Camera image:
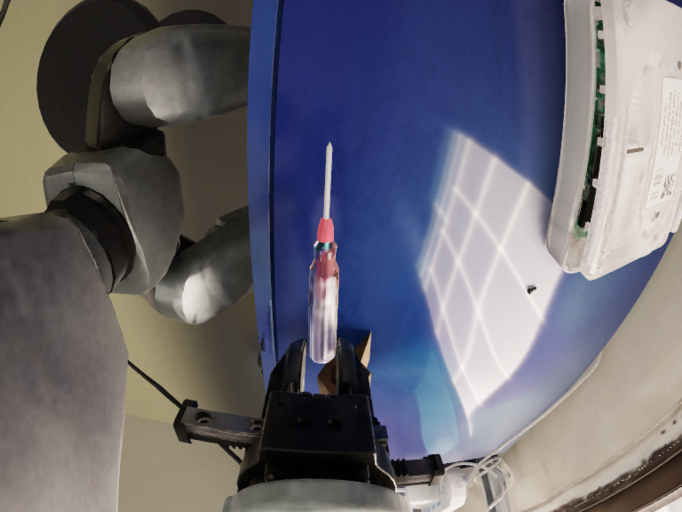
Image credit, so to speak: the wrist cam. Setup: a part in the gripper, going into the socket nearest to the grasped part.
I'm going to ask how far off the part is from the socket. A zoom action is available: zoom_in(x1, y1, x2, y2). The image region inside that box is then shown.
zoom_in(230, 260, 430, 460)
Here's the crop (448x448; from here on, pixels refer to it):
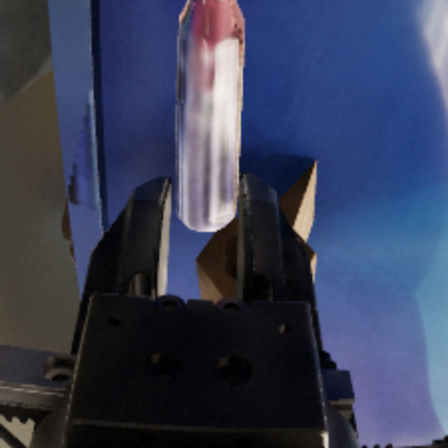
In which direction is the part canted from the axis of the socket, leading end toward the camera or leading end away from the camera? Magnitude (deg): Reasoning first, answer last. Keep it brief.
Leading end at (205, 219)
50 mm back along its center line: (210, 63)
If it were straight, that would be at (190, 88)
The difference has a component of 27.7 px away from the camera
At about 2.78 px/mm, that's 27.7 / 2.78 = 10.0 mm
Its tail end leans asin(10.0 / 50) = 12° that way, so its leading end points toward the camera
So: toward, 12 deg
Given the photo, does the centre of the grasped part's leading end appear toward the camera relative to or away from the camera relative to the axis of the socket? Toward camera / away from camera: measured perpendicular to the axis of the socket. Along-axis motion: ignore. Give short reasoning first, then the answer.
Leading end at (205, 219), socket at (255, 256)
Gap along the axis ≈ 25.7 mm
Pushed straight in, it lands at (211, 268)
Its miss has a component of 9.4 px toward the camera
Scale that way ≈ 2.65 px/mm
Offset = 9.4 / 2.65 = 3.5 mm
So: toward
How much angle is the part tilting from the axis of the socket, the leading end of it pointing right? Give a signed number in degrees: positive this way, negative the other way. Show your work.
Leading end at (205, 219)
50 mm back along its center line: (210, 63)
If it were straight, that would be at (190, 88)
The difference has a component of 19.9 px right
At about 4.24 px/mm, that's 19.9 / 4.24 = 4.7 mm
Its tail end leans asin(4.7 / 50) = 5° that way, so its leading end points left
So: -5
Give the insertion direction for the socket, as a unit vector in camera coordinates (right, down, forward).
[0.03, 0.82, 0.57]
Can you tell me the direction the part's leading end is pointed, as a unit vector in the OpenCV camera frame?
[-0.05, 0.92, 0.39]
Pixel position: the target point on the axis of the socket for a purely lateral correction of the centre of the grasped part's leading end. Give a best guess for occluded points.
(254, 206)
